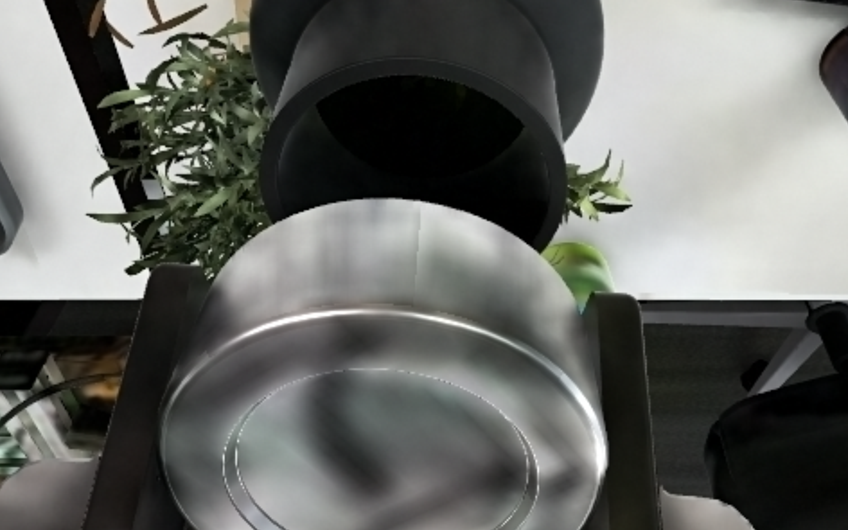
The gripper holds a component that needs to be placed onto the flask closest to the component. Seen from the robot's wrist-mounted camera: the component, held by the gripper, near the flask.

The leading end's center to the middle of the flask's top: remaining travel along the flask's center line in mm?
22.9 mm

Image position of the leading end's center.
(394,360)

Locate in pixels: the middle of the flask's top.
(412,196)

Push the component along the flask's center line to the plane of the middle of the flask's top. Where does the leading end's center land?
(404,256)

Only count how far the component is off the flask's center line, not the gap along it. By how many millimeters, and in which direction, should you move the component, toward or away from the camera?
13.1 mm toward the camera

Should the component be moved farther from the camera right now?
No

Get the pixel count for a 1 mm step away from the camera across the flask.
4.9

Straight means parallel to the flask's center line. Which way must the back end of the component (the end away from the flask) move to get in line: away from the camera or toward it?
Away from the camera

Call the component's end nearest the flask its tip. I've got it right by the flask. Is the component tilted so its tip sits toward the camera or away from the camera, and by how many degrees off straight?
Tip away from the camera, 7°

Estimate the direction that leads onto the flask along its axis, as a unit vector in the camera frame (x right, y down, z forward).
[0.03, -0.66, 0.75]

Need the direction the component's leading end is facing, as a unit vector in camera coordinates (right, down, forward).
[0.02, -0.57, 0.82]
